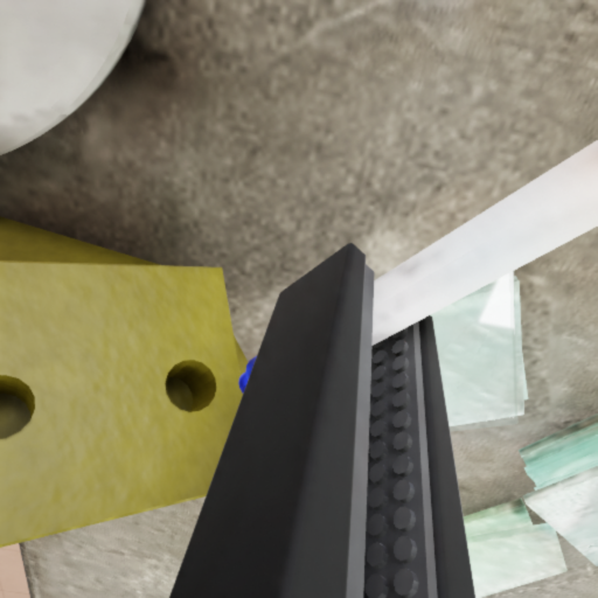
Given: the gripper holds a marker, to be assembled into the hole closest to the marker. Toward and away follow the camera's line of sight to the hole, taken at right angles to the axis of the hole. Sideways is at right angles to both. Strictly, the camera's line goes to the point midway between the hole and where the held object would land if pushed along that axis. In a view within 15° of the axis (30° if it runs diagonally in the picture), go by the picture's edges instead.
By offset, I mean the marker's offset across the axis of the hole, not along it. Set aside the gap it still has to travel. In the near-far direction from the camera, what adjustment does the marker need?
Move it nearer the camera.

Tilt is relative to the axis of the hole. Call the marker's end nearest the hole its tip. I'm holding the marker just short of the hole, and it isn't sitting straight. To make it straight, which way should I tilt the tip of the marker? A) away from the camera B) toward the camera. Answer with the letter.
A

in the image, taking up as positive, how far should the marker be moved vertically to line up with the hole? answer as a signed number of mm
+8 mm

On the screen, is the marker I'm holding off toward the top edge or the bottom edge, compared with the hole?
bottom

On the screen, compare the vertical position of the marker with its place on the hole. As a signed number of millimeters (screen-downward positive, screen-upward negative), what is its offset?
+8 mm
